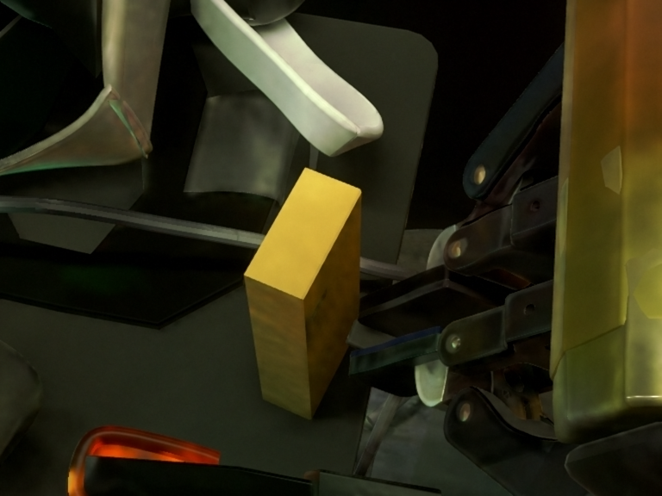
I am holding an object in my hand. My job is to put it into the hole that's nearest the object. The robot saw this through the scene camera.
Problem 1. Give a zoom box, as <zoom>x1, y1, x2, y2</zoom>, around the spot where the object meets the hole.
<zoom>280, 250, 380, 350</zoom>
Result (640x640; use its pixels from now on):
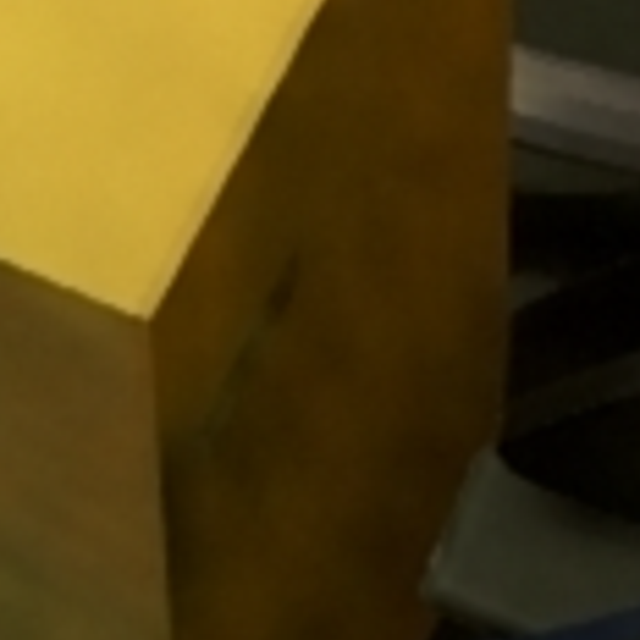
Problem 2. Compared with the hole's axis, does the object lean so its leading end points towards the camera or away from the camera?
towards
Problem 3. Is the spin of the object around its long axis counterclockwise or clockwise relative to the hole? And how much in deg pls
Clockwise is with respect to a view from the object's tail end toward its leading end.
counterclockwise, 0.5°
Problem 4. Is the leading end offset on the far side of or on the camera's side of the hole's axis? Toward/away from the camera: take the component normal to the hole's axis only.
far side
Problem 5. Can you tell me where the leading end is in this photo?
(450, 518)
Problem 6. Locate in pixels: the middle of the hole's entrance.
(250, 354)
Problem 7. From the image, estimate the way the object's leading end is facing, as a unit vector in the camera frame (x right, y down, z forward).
[-0.90, -0.42, -0.11]
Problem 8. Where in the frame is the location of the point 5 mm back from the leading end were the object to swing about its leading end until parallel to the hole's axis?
(557, 563)
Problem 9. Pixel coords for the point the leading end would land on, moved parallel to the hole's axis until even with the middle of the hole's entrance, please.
(258, 436)
